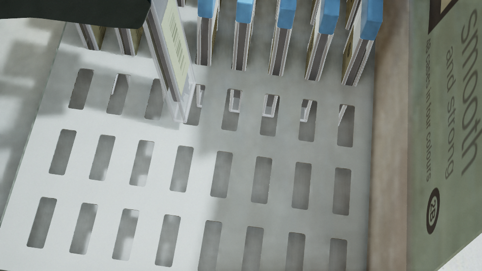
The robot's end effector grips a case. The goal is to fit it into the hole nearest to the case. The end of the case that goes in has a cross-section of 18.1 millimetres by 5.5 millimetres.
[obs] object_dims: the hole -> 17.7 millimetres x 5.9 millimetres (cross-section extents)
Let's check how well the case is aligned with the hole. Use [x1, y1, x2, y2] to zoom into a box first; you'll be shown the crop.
[110, 0, 300, 190]
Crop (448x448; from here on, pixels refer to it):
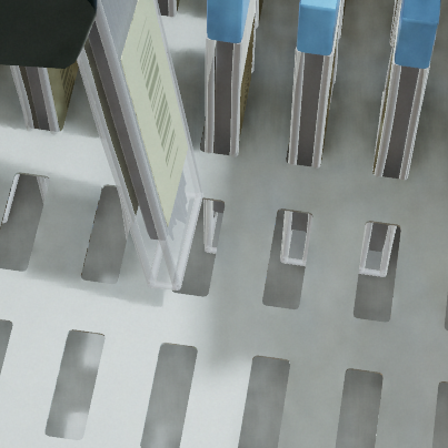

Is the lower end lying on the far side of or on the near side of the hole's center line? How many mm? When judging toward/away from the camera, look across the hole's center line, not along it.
Near side, 2.0 mm

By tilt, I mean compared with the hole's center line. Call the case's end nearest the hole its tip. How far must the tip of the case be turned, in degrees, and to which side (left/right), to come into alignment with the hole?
7 degrees, left

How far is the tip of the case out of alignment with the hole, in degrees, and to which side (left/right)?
7 degrees, right

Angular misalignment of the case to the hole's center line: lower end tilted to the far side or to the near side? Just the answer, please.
Near side

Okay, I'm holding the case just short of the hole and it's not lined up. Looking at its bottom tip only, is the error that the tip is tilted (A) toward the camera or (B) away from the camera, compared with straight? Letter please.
A

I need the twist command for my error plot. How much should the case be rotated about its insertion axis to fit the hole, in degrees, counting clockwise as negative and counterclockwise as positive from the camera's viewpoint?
2°

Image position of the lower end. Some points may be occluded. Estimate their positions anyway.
[176, 241]

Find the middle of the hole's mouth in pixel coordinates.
[198, 245]

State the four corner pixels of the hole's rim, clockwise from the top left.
[189, 195], [226, 200], [208, 298], [170, 292]

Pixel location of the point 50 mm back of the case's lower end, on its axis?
[114, 14]

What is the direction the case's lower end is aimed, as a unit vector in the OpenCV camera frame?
[0.08, 0.51, 0.86]

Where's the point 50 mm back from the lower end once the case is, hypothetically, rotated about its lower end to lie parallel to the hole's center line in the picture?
[162, 35]

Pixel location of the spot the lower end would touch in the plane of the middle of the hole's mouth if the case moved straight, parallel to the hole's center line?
[177, 257]
